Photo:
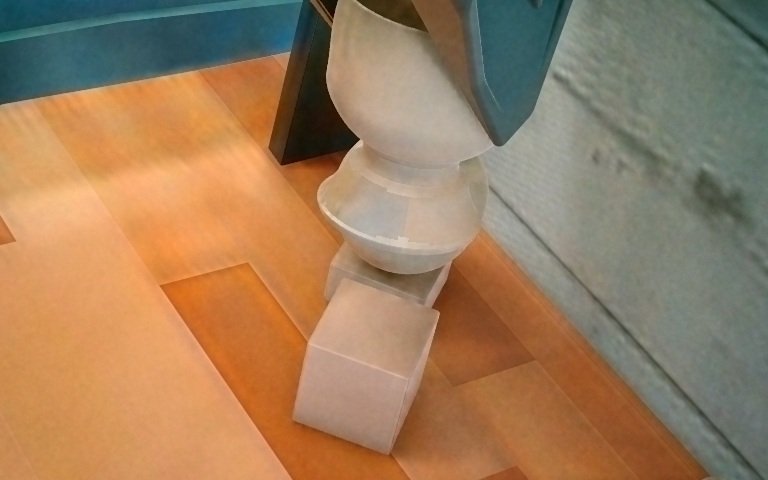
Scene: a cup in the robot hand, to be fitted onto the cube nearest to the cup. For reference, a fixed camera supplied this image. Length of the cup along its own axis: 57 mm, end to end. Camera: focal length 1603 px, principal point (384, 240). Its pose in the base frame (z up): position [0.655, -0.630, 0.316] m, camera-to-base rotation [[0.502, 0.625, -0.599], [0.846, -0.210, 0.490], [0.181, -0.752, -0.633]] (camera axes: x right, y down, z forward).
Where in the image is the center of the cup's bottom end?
(398, 214)
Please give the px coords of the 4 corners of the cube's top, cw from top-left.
(344, 275), (441, 311), (408, 380), (305, 341)
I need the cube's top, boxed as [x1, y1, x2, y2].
[305, 275, 441, 380]
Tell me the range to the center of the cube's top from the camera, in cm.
42.4 cm
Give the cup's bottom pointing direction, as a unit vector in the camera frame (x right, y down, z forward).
[-0.18, 0.86, 0.47]
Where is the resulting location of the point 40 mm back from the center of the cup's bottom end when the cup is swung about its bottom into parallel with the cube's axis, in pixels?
(430, 83)
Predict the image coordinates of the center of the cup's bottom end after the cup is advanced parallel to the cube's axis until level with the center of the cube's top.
(370, 327)
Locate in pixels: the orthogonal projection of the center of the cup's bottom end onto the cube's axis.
(402, 213)
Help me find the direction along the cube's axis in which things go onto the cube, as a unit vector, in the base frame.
[0.00, 0.00, -1.00]
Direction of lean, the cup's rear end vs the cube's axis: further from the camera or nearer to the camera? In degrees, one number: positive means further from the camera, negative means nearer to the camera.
11
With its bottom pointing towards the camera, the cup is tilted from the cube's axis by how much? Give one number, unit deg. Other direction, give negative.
11
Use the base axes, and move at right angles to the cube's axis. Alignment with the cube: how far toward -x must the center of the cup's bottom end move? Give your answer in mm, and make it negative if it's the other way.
0
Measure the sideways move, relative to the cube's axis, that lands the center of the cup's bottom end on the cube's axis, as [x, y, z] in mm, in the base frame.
[-0.2, 1.5, 0.0]
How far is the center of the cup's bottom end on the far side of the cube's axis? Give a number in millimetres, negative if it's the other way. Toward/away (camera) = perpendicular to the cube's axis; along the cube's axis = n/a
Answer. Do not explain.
-1
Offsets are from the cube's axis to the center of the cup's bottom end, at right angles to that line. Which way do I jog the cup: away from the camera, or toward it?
away
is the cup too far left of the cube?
yes
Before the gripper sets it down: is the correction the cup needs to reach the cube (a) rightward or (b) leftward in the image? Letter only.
a
